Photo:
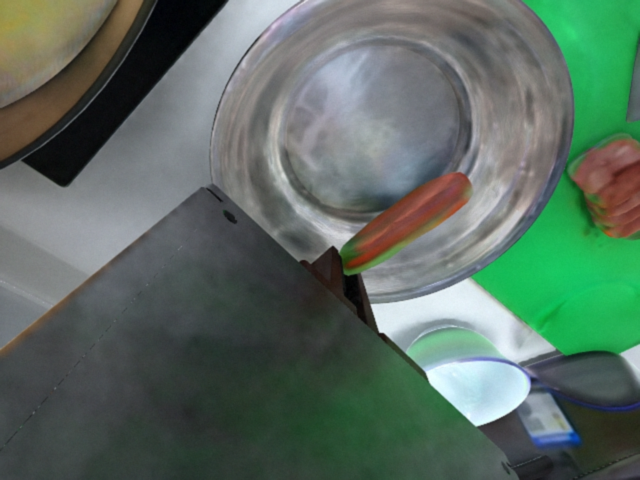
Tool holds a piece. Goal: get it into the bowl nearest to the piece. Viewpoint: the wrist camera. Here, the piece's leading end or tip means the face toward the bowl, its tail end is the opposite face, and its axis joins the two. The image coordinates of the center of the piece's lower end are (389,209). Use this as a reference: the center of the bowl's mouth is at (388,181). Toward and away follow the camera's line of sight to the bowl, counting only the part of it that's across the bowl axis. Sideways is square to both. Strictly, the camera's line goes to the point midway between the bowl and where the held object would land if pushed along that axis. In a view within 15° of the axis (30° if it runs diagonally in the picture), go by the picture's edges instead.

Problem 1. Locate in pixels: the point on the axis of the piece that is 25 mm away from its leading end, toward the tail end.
(397,244)
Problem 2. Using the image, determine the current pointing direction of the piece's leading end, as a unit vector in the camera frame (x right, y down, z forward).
[-0.01, -0.69, 0.72]
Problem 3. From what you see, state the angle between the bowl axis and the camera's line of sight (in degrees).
32°
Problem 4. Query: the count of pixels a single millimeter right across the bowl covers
1.7
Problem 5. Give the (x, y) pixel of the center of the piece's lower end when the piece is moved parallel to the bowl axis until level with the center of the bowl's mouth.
(374,165)
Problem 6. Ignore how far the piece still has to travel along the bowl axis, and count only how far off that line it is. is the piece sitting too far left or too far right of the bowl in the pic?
too far left
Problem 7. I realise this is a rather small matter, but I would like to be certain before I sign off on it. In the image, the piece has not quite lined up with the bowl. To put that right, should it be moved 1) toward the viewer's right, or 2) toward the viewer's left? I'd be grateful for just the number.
1
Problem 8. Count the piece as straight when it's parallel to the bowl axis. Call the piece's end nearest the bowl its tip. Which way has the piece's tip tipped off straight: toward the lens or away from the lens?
Toward the lens, by 4°.
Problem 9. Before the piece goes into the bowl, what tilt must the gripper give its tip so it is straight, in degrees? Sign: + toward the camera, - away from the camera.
-4°
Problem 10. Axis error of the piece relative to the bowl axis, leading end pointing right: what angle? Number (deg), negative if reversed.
5
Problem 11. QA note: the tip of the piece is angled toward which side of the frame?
Right
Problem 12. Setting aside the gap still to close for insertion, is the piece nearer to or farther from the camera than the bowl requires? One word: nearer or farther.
nearer
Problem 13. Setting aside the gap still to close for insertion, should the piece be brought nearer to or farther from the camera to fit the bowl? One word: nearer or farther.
farther
